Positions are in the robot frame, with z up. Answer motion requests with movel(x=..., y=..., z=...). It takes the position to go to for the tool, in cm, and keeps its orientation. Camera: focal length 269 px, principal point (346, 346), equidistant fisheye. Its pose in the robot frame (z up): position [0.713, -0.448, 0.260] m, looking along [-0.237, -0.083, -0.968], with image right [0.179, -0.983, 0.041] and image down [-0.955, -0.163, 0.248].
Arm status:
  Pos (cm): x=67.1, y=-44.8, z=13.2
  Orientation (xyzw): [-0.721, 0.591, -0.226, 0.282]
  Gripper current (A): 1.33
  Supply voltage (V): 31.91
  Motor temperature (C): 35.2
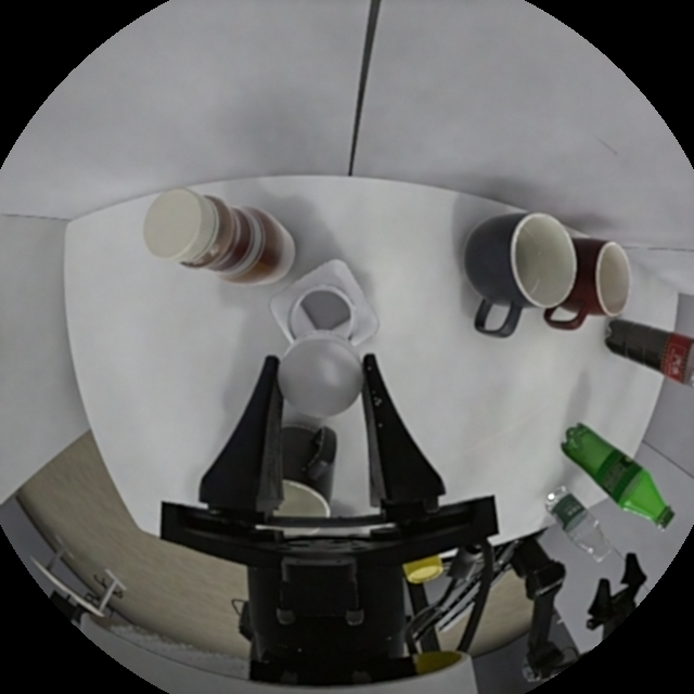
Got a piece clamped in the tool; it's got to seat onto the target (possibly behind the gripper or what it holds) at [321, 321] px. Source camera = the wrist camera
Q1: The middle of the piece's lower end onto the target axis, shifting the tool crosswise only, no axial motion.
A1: movel(x=69.5, y=-44.4, z=13.2)

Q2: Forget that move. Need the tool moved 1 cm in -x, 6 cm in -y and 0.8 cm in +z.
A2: movel(x=66.1, y=-50.8, z=14.0)
